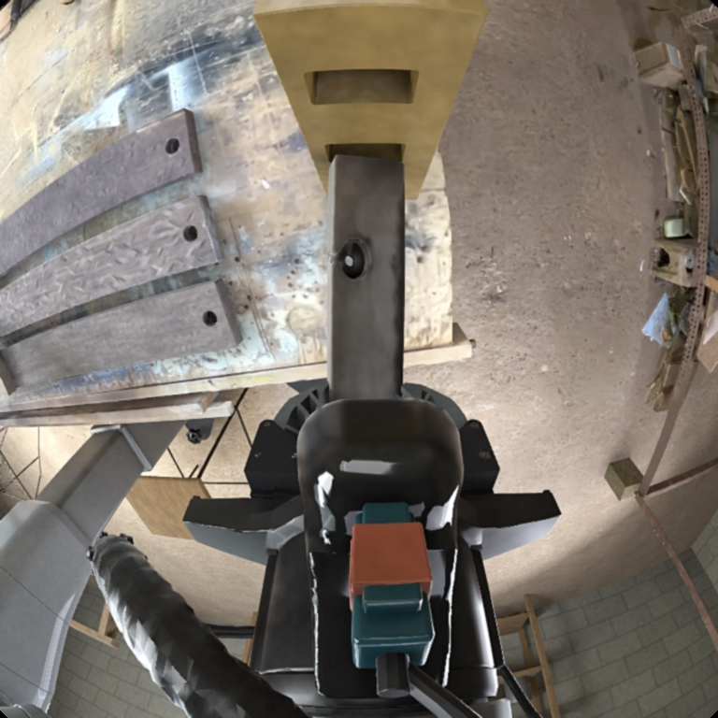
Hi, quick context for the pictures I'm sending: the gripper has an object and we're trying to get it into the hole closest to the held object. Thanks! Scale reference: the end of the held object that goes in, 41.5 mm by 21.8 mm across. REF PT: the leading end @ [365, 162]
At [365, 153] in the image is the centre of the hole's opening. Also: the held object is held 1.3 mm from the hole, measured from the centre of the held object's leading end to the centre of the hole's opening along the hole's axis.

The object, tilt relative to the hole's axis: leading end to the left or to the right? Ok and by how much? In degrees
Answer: 0°

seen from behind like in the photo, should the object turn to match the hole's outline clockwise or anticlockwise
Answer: anticlockwise

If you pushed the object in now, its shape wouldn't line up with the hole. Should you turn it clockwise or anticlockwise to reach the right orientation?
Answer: Turn it anticlockwise.

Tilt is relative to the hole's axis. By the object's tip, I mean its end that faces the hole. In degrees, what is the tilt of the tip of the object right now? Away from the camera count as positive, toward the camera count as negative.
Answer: -4°

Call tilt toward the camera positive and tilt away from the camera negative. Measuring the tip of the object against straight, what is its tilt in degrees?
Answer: +4°

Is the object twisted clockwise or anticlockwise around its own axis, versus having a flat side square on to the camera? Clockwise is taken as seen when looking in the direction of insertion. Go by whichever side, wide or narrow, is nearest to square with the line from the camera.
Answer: Clockwise

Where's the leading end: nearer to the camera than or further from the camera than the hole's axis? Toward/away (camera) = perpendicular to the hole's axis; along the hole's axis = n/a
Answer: Further

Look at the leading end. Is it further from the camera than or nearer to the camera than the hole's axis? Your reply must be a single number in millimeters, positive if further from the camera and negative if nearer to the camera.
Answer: 9.7

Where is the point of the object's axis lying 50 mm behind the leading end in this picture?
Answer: [365, 242]

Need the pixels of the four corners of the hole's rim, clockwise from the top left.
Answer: [323, 144], [405, 143], [402, 162], [329, 162]

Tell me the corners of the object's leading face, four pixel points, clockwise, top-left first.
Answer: [334, 152], [402, 159], [391, 170], [329, 166]

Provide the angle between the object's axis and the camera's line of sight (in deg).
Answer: 68°

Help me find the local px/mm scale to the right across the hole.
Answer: 1.8

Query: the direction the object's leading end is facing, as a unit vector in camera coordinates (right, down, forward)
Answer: [0.00, -0.98, -0.18]

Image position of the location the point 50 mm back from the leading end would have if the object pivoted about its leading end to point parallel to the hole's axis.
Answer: [365, 240]

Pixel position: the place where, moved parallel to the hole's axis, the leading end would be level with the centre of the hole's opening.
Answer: [365, 160]
